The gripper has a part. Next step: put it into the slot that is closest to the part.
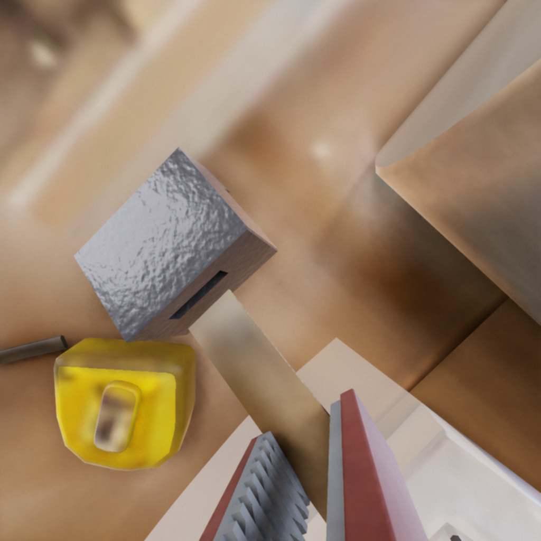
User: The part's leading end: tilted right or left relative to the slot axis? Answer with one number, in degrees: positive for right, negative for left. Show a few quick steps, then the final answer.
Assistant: Leading end at (208, 309)
50 mm back along its center line: (319, 456)
If it were straight, that would be at (317, 458)
The difference has a component of 2.8 px right
At about 4.01 px/mm, that's 2.8 / 4.01 = 0.7 mm
Its rear end leans asin(0.7 / 50) = 1° that way, so its leading end points left
Answer: -1

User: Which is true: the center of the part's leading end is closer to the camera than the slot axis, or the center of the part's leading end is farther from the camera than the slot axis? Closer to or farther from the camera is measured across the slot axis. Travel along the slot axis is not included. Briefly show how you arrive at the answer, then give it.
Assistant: Leading end at (208, 309), slot at (198, 295)
Gap along the axis ≈ 6.9 mm
Pushed straight in, it lands at (196, 292)
Its miss has a component of 4.2 px closer to the camera
Scale that way ≈ 1.16 px/mm
Offset = 4.2 / 1.16 = 3.6 mm
Answer: Closer

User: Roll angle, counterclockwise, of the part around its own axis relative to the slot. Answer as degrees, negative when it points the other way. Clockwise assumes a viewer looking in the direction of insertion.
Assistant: 2
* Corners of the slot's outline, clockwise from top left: (168, 319), (220, 270), (228, 272), (179, 318)
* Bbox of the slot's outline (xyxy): [168, 270, 228, 319]
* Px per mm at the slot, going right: 3.2
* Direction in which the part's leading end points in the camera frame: [-0.63, -0.73, 0.28]
